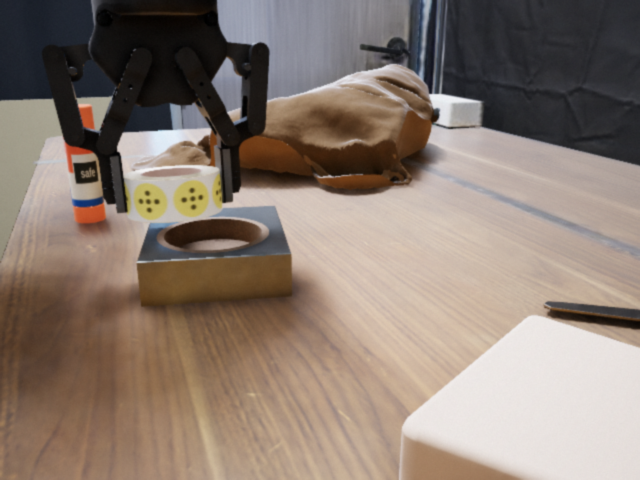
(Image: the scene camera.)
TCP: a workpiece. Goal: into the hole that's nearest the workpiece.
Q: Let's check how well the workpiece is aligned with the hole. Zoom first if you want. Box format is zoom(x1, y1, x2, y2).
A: zoom(40, 80, 320, 360)
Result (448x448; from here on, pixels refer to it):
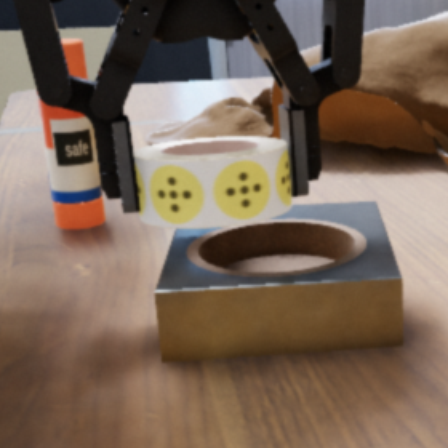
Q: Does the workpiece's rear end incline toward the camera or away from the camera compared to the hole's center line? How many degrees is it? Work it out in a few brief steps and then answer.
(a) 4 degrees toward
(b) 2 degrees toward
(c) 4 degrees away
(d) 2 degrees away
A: If it were straight, the workpiece would be seen about 74° from end-on
It's seen about 78° from end-on
Its rear end leans 78 - 74 = 4° away from the camera, so its leading end points toward the camera
=> c
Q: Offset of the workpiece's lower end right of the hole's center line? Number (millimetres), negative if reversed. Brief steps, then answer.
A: Leading end at (217, 211), hole at (277, 245)
Gap along the axis ≈ 17.6 mm
Pushed straight in, it lands at (220, 250)
Its miss has a component of 57.4 px left
Scale that way ≈ 2.34 px/mm
Offset = 57.4 / 2.34 = 24.5 mm
=> -24.5
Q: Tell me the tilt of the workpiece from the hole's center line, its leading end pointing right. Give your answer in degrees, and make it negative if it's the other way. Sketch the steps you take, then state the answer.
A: Leading end at (217, 211)
20 mm back along its center line: (212, 165)
If it were straight, that would be at (213, 165)
The difference has a component of 1.0 px left
At about 2.45 px/mm, that's 1.0 / 2.45 = 0.4 mm
Its rear end leans asin(0.4 / 20) = 1° that way, so its leading end points right
=> 1
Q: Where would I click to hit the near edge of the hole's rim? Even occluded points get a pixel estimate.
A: (282, 271)
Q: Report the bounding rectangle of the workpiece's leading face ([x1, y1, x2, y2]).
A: [140, 196, 291, 228]
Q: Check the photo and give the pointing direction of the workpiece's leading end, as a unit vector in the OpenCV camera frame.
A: [0.04, 0.96, 0.26]
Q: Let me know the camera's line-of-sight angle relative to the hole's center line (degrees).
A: 71 degrees
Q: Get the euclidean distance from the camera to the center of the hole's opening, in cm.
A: 42.2 cm
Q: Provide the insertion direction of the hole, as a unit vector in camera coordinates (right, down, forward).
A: [0.00, 0.94, 0.34]
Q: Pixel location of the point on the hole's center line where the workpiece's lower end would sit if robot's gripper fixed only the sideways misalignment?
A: (275, 206)
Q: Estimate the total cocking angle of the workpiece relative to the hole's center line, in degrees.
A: 5 degrees
